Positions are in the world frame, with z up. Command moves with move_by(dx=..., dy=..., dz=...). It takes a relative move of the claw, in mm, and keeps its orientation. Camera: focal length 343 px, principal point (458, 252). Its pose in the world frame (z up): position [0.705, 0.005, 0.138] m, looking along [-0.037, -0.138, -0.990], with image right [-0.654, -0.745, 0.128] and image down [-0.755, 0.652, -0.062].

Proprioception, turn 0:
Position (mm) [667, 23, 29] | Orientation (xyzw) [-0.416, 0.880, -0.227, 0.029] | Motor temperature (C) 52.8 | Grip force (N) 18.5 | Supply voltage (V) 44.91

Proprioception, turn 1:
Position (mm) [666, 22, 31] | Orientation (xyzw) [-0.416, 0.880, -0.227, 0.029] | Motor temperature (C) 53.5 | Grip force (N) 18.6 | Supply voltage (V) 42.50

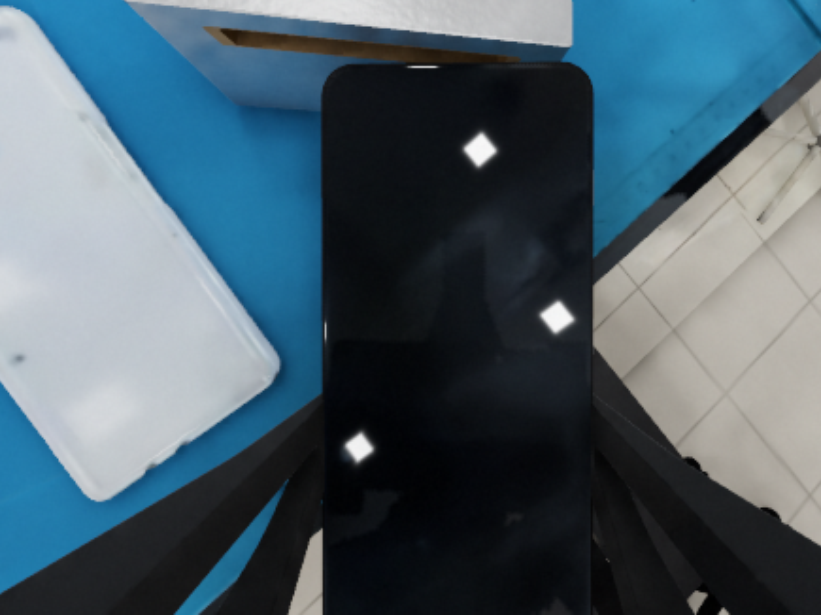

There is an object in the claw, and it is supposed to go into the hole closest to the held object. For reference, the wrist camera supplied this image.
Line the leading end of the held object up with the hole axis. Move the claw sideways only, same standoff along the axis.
move_by(dx=16, dy=18, dz=-3)
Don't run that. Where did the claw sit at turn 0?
[667, 23, 29]
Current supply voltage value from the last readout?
42.50 V
